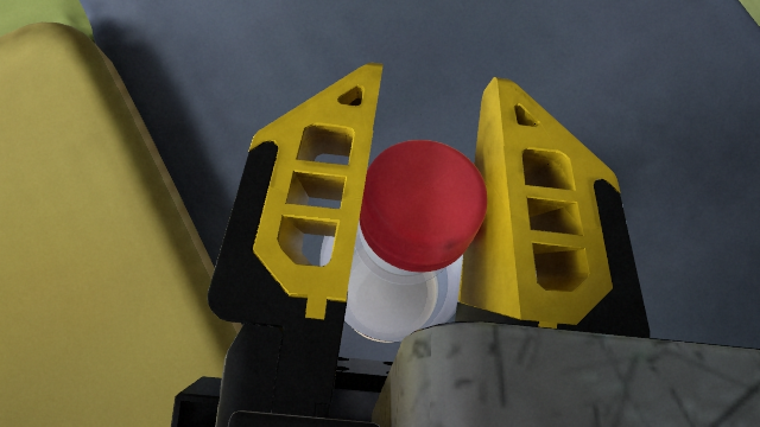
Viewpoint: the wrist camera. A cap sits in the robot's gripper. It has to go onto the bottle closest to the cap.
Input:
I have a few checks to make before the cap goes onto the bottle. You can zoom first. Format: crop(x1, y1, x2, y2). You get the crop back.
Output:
crop(300, 120, 490, 310)
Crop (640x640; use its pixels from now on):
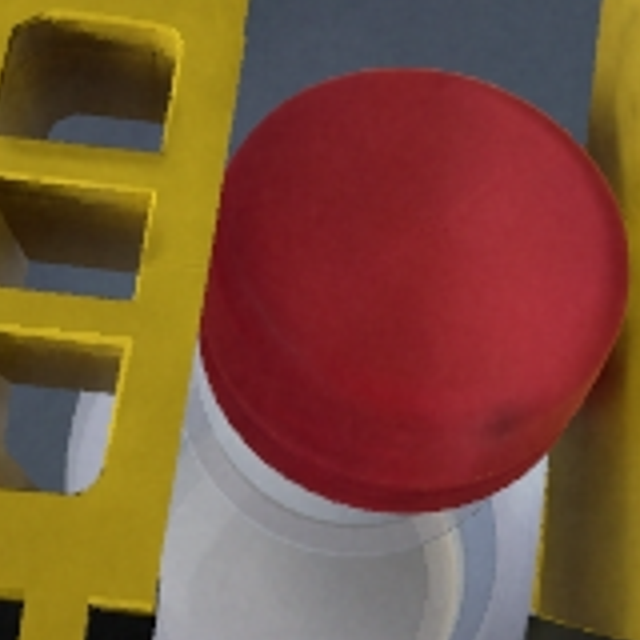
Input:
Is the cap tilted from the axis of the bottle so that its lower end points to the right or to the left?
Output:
Left
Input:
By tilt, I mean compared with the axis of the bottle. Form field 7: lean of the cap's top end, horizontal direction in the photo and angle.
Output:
Right, 5°
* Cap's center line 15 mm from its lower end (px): [423, 239]
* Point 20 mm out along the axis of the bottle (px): [384, 281]
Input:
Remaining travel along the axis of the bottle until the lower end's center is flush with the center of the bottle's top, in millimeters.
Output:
Unclear from nearly end-on: about 0 to 13 mm. A look from the side would settle it.
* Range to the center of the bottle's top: 14.8 cm
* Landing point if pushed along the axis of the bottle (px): [385, 351]
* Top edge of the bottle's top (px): [363, 180]
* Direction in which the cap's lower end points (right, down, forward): [-0.10, 0.48, 0.87]
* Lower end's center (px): [390, 335]
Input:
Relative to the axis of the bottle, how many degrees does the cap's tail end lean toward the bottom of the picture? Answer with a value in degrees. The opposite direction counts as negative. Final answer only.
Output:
-15
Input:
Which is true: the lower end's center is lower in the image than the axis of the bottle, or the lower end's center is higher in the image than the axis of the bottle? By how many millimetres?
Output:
Lower, 1 mm
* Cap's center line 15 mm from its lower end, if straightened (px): [408, 289]
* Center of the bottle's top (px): [365, 342]
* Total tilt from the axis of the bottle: 16°
